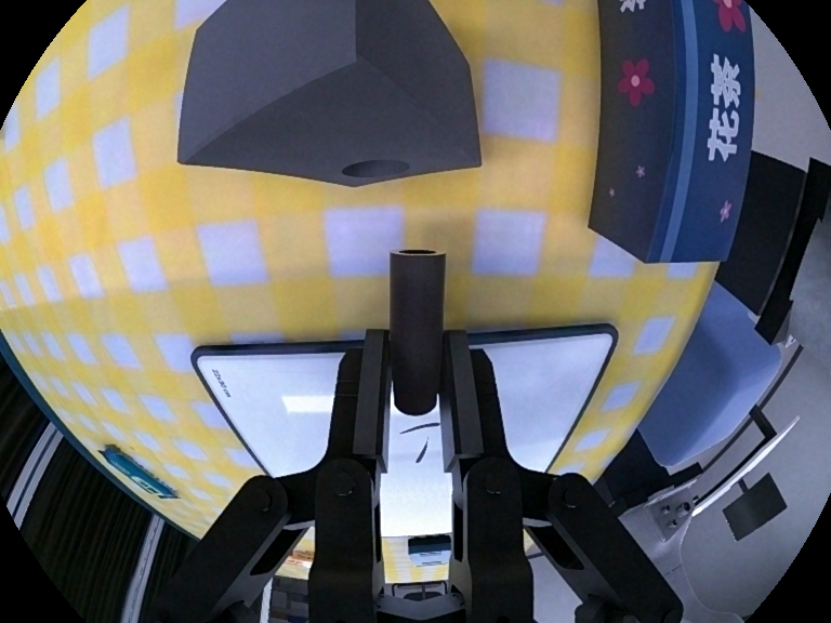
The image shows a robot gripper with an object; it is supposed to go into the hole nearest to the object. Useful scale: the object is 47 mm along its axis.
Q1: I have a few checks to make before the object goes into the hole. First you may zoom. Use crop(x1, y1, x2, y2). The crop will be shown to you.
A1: crop(250, 110, 630, 490)
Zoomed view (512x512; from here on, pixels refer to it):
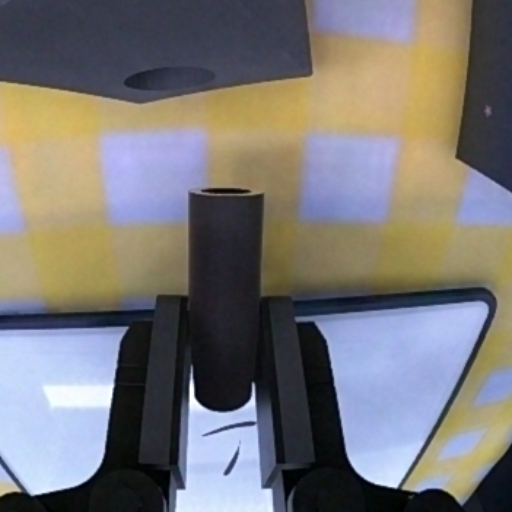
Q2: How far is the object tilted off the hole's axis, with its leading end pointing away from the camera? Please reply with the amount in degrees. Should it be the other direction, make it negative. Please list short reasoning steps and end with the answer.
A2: Leading end at (225, 189)
30 mm back along its center line: (224, 329)
If it were straight, that would be at (235, 332)
The difference has a component of 3.2 px farther from the camera
At about 1.6 px/mm, that's 3.2 / 1.6 = 2.0 mm
Its back end leans asin(2.0 / 30) = 4° that way, so its leading end points closer to the camera
Answer: -4
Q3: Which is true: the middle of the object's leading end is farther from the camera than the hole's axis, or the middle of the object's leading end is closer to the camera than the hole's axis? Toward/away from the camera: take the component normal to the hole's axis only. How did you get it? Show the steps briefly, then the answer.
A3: Leading end at (225, 189), hole at (169, 79)
Gap along the axis ≈ 20.8 mm
Pushed straight in, it lands at (218, 86)
Its miss has a component of 11.1 px farther from the camera
Scale that way ≈ 1.24 px/mm
Offset = 11.1 / 1.24 = 9.0 mm
Answer: Farther
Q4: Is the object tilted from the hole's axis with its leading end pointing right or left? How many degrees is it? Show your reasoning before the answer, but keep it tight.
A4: Leading end at (225, 189)
30 mm back along its center line: (224, 329)
If it were straight, that would be at (235, 332)
The difference has a component of 10.9 px left
At about 4.67 px/mm, that's 10.9 / 4.67 = 2.3 mm
Its back end leans asin(2.3 / 30) = 4° that way, so its leading end points right
Answer: 4° right
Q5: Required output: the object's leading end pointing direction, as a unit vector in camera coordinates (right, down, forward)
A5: [0.01, -0.96, -0.27]
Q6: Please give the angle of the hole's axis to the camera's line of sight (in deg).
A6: 75
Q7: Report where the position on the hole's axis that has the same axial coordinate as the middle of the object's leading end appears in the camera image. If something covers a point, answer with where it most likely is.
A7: (177, 193)
